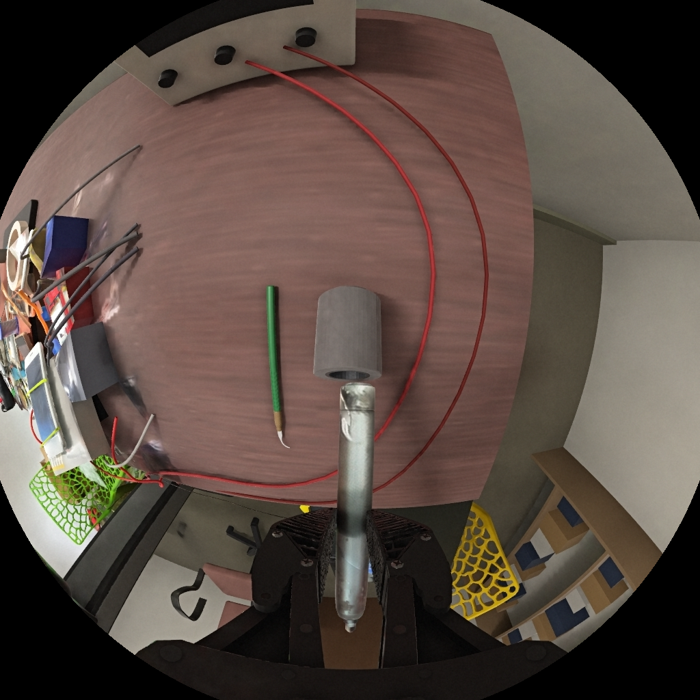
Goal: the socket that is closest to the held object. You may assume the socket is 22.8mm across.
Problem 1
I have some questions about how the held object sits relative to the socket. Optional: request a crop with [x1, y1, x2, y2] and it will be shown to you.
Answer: [250, 340, 430, 520]
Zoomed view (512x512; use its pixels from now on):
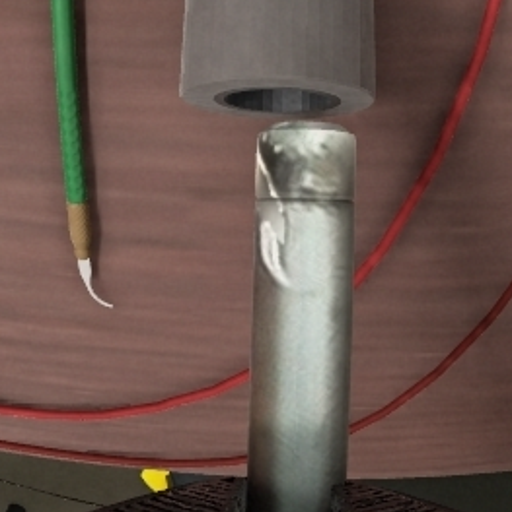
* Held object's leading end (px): (307, 126)
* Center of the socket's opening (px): (277, 101)
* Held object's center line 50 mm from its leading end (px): (301, 352)
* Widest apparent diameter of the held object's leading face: 88 px
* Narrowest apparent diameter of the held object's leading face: 12 px
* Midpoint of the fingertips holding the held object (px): (286, 495)
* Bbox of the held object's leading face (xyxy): [262, 119, 351, 131]
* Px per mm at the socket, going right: 4.7
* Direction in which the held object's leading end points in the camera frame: [0.03, -0.96, 0.27]
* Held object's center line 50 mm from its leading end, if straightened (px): (302, 354)
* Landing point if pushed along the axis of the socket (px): (307, 107)
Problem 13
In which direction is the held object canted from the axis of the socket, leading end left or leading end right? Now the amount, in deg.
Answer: Right, 0.4°
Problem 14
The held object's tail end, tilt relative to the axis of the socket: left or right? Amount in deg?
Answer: Left, 0.4°
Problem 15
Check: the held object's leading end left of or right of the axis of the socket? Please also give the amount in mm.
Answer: Right, 7 mm
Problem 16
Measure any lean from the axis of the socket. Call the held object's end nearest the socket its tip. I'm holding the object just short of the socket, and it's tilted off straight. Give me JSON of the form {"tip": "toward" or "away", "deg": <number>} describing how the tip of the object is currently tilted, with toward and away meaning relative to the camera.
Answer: {"tip": "toward", "deg": 2.2}
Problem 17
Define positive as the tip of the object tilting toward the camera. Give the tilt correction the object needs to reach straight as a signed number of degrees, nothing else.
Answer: -2.2
